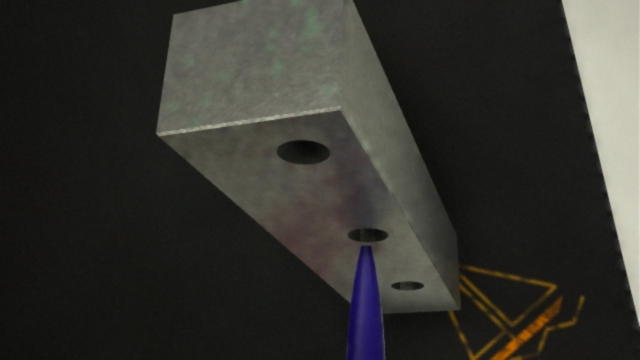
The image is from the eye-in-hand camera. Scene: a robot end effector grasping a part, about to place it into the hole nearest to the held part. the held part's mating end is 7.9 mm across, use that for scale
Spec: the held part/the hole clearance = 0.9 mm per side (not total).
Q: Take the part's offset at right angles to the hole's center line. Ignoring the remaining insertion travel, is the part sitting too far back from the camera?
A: Yes.

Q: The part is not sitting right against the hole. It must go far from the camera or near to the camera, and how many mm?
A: Near to the camera, by 3.6 mm.

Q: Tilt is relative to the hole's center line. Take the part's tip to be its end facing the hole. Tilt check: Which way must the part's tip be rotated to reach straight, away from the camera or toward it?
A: The tip must be rotated 15° away from the camera.
